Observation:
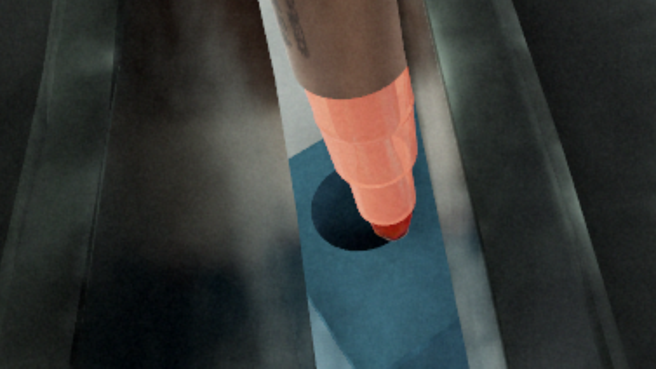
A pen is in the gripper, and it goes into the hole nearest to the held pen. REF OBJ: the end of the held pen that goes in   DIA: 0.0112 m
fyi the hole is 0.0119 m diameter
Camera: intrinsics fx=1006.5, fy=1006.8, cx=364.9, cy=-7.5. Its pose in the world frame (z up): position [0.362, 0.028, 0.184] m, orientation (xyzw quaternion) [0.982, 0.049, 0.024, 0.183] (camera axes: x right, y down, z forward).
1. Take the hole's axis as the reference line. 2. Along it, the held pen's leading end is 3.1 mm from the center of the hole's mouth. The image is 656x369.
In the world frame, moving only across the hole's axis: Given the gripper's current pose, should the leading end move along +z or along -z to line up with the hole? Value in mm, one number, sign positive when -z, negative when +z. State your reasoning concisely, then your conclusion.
Move right ≈ -2.7 mm, along [0.94, 0.33, -0.11]
Move to the far side ≈ 7.0 mm, along [-0.22, 0.34, -0.91]
z: -2.7 × -0.11 + 7.0 × -0.91 = -6.1 mm
So: 6.1
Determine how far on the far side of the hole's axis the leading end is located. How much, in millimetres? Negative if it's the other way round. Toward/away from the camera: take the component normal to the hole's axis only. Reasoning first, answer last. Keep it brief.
Leading end at (396, 234), hole at (362, 204)
Gap along the axis ≈ 3.1 mm
Pushed straight in, it lands at (400, 250)
Its miss has a component of 54.3 px to the near side
Scale that way ≈ 7.81 px/mm
Offset = 54.3 / 7.81 = 7.0 mm
So: -7.0
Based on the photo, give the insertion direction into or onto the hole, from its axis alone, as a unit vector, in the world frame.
[0.26, -0.88, -0.39]
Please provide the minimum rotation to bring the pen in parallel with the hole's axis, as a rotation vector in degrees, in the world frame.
[5, 1, 0]
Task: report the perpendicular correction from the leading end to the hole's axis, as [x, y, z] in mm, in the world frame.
[-4.1, 1.5, -6.1]
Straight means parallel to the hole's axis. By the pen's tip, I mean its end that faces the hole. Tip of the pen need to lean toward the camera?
No
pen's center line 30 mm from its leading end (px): (346, 27)
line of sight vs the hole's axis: 34 deg
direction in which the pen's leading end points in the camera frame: [0.16, 0.75, 0.64]
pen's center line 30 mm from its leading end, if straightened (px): (349, 47)
